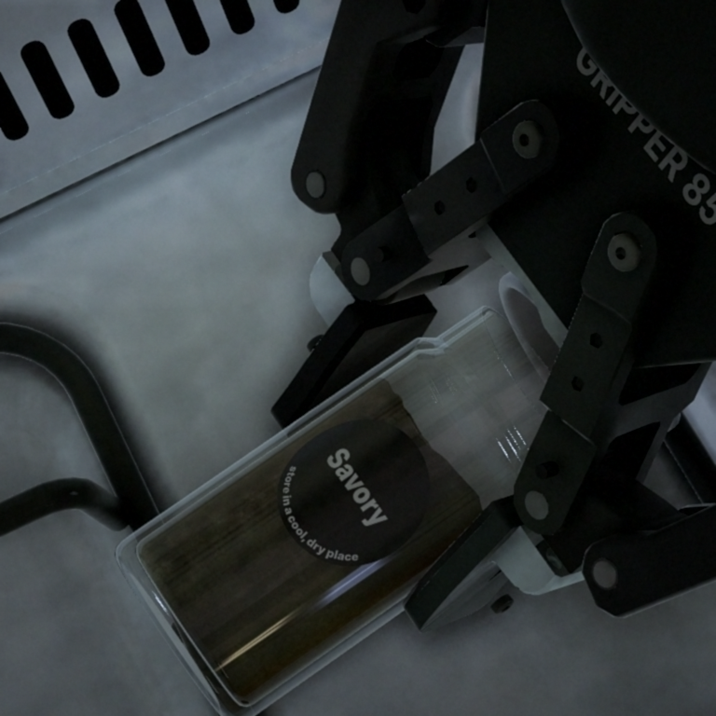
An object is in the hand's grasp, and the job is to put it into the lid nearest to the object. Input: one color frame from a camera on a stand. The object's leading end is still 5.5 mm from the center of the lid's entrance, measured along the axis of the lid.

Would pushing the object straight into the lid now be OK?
Yes. It's lined up and straight, so slide it straight in.
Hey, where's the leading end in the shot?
(537, 384)
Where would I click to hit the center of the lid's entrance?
(560, 370)
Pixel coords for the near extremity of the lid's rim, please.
(577, 359)
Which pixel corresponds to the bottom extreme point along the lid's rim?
(615, 452)
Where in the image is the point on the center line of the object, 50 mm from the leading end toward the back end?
(334, 525)
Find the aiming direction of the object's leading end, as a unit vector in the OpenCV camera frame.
[0.82, -0.56, 0.11]
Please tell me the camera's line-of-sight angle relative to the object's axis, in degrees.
79°
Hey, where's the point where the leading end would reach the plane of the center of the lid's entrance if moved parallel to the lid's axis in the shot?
(559, 369)
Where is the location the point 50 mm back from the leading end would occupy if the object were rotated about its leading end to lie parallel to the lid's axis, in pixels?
(331, 521)
